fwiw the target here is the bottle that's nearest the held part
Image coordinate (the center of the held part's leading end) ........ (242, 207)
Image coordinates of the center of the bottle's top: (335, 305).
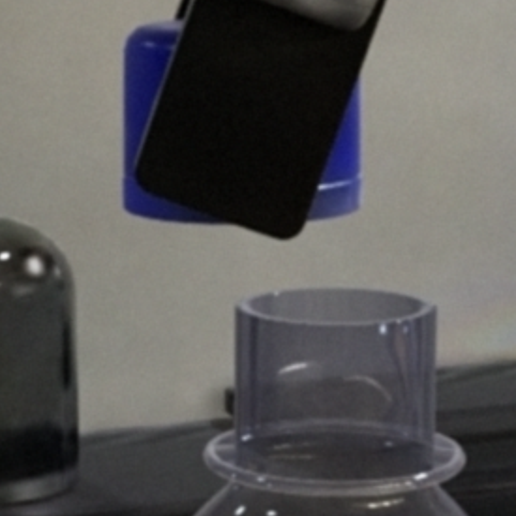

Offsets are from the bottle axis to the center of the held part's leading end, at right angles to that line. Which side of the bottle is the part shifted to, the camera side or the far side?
The far side, 10.9 mm.
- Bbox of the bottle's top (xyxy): [234, 287, 437, 325]

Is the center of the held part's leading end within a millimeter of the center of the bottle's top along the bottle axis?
No
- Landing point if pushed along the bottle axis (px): (241, 288)

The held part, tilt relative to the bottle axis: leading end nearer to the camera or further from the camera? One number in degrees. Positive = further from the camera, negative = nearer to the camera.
0

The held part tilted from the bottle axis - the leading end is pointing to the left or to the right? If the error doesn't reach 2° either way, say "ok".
ok
